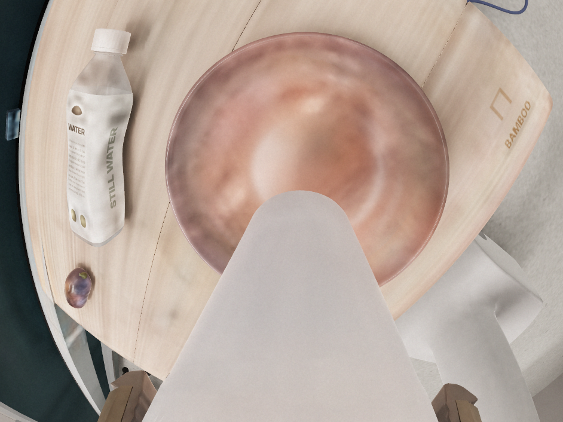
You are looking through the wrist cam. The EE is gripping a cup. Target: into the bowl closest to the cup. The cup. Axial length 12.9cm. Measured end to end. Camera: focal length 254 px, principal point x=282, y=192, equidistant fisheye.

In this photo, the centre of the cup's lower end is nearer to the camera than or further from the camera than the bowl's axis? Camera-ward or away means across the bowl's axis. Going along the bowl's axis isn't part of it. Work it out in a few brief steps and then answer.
Leading end at x=300, y=231, bowl at x=303, y=194
Gap along the axis ≈ 20.0 mm
Pushed straight in, it lands at x=302, y=217
Its miss has a component of 23.1 px further from the camera
Scale that way ≈ 1.35 px/mm
Offset = 23.1 / 1.35 = 17.1 mm
Answer: further
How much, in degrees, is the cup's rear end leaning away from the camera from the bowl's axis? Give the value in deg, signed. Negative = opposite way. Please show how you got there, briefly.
If it were straight, the cup would be seen about 30° from end-on
It's seen about 41° from end-on
Its rear end leans 41 - 30 = 11° further from the camera, so its leading end points nearer to the camera
Answer: 11
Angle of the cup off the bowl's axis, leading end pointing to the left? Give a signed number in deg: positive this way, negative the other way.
5
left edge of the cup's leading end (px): x=251, y=226
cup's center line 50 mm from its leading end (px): x=298, y=299
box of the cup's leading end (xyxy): [251, 189, 348, 264]
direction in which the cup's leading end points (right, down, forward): [0.06, -0.54, 0.84]
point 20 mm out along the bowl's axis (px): x=301, y=206
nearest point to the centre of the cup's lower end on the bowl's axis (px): x=301, y=206
